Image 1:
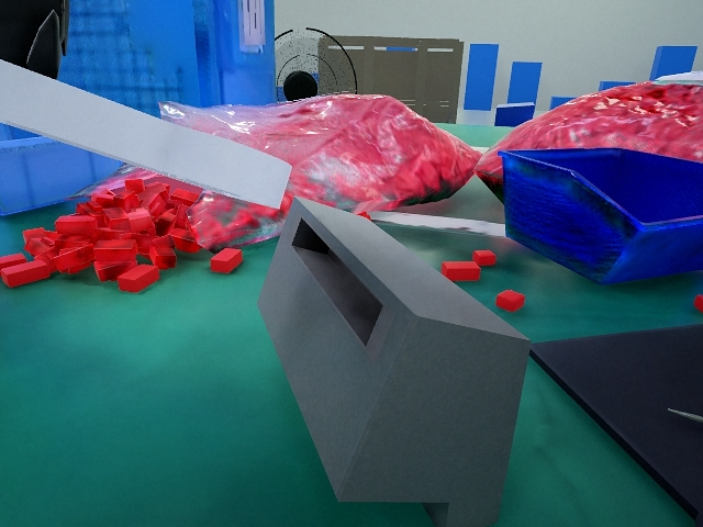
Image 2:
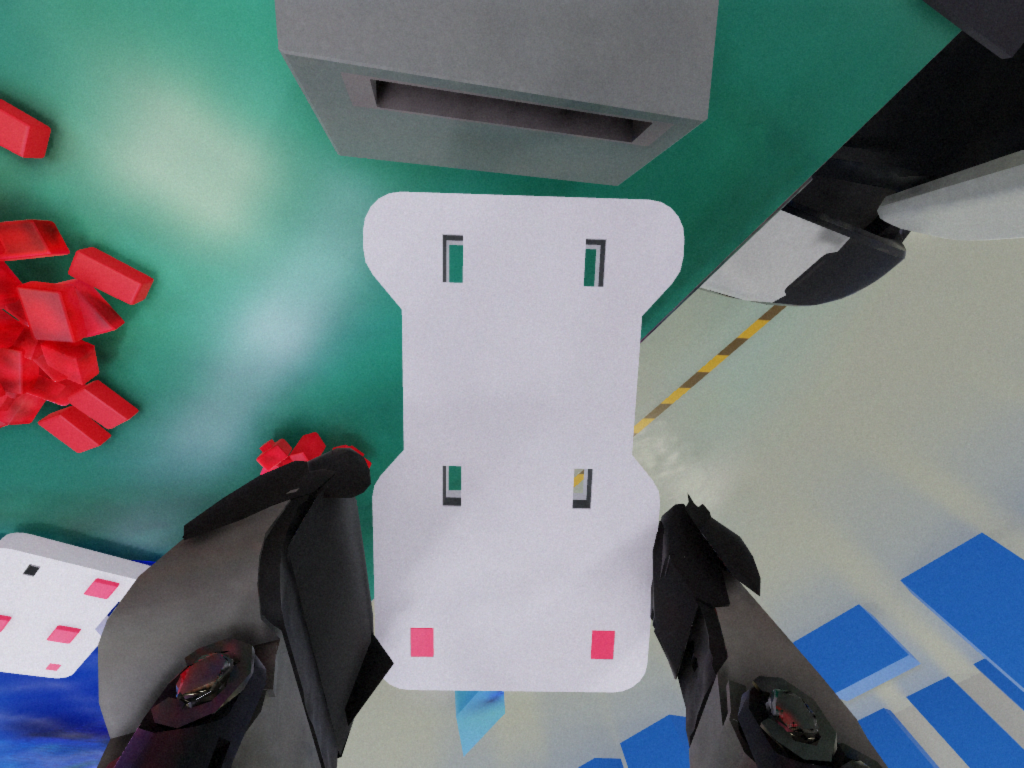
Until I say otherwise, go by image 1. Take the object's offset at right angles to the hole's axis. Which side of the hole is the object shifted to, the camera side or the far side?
The camera side, 2 mm.
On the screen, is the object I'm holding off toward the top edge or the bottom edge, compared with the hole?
top
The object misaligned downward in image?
No
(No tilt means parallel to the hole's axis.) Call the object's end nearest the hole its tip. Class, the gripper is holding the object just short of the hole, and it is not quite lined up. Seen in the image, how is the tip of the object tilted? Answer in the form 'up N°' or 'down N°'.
down 1.7°
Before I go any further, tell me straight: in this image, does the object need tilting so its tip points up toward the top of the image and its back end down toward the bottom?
Yes
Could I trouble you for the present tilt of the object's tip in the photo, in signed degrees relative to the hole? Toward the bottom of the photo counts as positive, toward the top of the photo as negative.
+1.7°
